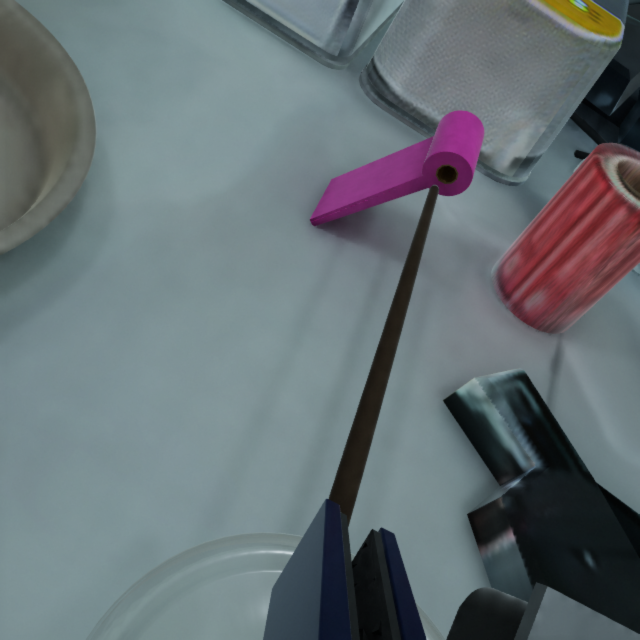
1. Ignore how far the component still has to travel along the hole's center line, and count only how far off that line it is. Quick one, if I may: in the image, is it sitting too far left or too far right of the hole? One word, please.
left

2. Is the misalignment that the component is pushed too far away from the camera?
Yes
